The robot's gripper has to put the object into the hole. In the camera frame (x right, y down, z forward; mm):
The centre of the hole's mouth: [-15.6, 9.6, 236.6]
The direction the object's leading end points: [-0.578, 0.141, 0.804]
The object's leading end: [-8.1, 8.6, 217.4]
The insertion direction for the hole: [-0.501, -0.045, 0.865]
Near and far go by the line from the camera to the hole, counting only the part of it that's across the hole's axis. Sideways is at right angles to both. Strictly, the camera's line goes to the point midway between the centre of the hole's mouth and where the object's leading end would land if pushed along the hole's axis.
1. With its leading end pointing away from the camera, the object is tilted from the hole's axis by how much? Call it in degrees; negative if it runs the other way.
-4

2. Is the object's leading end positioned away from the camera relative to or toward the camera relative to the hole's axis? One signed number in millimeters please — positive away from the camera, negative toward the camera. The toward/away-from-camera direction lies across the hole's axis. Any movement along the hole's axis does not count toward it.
-3.4

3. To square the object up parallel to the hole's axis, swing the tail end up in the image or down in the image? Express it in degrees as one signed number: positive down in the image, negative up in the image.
+12

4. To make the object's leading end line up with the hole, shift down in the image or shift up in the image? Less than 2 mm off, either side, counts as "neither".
neither
